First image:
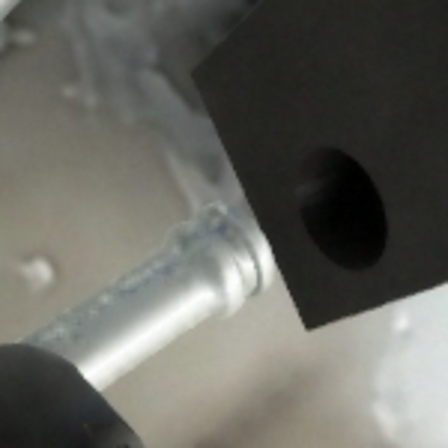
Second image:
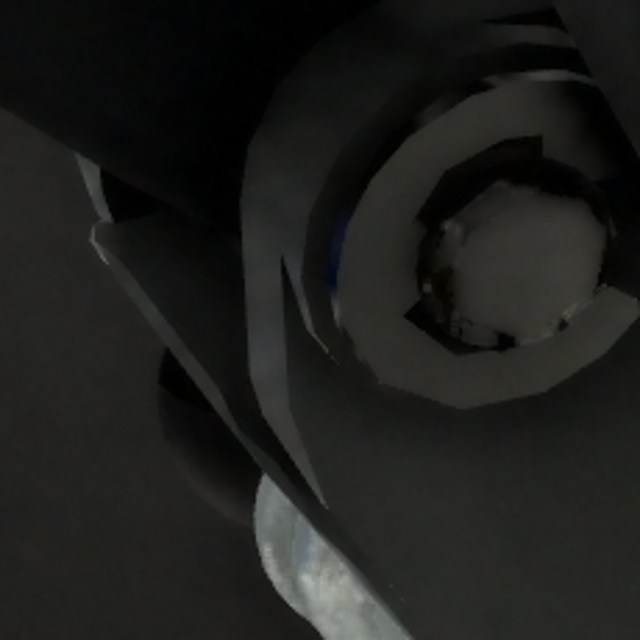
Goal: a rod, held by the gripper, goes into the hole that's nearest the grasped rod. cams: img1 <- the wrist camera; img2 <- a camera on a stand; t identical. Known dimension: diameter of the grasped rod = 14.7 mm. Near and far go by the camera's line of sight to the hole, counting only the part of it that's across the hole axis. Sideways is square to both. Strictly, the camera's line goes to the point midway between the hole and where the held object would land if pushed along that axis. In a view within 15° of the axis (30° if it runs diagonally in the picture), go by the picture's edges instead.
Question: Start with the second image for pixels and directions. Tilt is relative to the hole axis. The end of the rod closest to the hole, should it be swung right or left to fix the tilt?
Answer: It should be swung right.
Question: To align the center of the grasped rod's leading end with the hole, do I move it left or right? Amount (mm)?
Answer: 0.4 mm right
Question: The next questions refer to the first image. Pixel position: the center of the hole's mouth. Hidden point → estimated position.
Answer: (339, 209)
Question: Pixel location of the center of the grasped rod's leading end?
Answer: (242, 243)
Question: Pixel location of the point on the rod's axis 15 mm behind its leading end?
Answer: (163, 296)
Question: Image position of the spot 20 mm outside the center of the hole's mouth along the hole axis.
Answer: (237, 248)
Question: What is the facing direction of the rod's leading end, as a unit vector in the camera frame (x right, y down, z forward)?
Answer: [0.79, -0.41, 0.46]
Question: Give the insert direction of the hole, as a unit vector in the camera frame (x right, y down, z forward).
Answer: [0.85, -0.23, 0.48]
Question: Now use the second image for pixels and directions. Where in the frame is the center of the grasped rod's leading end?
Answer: (371, 500)
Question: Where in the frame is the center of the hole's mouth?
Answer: (318, 388)
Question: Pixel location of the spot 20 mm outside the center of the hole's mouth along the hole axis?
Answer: (383, 505)
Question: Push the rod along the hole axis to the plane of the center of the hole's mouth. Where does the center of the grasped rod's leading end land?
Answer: (312, 391)
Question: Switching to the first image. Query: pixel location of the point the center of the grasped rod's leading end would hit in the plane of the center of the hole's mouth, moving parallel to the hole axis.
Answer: (338, 206)
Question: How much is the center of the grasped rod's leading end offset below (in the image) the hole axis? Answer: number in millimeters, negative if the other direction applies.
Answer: -0.4
